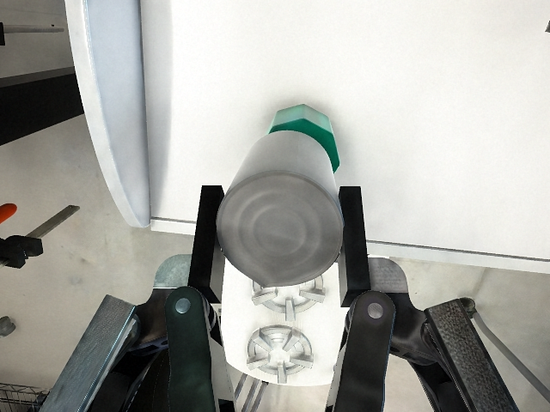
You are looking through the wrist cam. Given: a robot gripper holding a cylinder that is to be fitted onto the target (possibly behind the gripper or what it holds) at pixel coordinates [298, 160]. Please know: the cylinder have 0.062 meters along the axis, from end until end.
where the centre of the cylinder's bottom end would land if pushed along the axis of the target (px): [287, 168]
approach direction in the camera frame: [0.07, -0.42, 0.91]

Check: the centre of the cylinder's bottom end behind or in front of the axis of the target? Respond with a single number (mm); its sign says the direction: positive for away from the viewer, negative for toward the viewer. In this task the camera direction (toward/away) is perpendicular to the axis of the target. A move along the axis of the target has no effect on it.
5

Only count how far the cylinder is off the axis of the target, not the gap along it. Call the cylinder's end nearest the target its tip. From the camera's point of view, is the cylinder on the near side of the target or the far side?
The far side.
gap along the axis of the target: 9 mm

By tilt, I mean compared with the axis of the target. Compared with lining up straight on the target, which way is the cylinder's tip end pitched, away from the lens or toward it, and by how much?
Away from the lens, 2°

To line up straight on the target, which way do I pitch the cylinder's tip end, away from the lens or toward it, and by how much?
Toward the lens, 2°
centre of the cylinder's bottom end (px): [287, 174]
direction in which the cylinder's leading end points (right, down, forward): [0.07, -0.39, 0.92]
